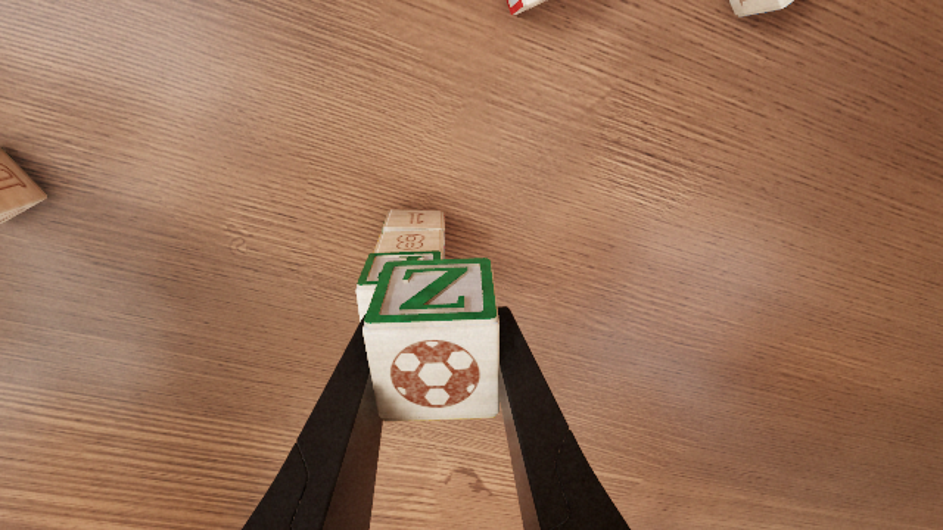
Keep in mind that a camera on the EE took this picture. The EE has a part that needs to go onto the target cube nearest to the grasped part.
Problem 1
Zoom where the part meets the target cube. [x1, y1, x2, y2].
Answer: [260, 110, 610, 460]
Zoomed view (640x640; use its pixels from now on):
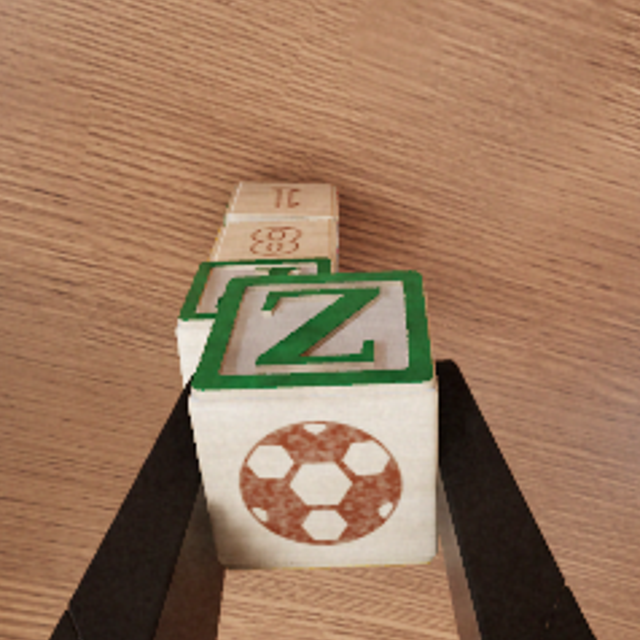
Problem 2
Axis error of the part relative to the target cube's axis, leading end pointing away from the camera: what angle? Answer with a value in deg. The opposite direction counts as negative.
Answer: -4
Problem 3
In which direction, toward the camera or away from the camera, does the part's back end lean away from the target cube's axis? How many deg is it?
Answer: away, 4 degrees
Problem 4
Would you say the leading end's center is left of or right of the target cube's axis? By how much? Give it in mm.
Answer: right, 12 mm
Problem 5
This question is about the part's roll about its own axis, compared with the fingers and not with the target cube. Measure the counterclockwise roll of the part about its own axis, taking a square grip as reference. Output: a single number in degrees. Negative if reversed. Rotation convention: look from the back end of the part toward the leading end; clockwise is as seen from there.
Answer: -1
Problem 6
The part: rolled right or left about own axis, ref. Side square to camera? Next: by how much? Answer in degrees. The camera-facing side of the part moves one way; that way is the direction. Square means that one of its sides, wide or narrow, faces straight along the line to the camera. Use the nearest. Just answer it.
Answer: left, 8 degrees
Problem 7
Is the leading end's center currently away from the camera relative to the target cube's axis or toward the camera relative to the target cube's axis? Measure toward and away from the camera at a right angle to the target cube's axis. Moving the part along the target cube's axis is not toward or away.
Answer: toward
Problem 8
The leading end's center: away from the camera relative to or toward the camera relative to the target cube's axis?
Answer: toward
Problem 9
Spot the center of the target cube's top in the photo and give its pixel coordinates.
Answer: (260, 387)
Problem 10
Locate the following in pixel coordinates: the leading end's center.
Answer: (332, 355)
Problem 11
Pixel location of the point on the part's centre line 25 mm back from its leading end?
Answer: (322, 461)
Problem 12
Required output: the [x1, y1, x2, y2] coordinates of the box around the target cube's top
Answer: [173, 315, 339, 454]
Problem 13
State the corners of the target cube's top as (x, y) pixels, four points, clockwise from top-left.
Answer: (173, 322), (333, 315), (339, 446), (191, 454)
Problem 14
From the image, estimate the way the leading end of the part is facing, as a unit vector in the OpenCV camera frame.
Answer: [-0.02, -0.47, 0.88]
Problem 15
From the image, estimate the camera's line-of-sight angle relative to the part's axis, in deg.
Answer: 33 degrees
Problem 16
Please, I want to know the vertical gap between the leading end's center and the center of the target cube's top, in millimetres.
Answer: 22 mm
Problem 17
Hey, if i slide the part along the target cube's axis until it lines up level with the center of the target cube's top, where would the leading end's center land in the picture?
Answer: (330, 295)
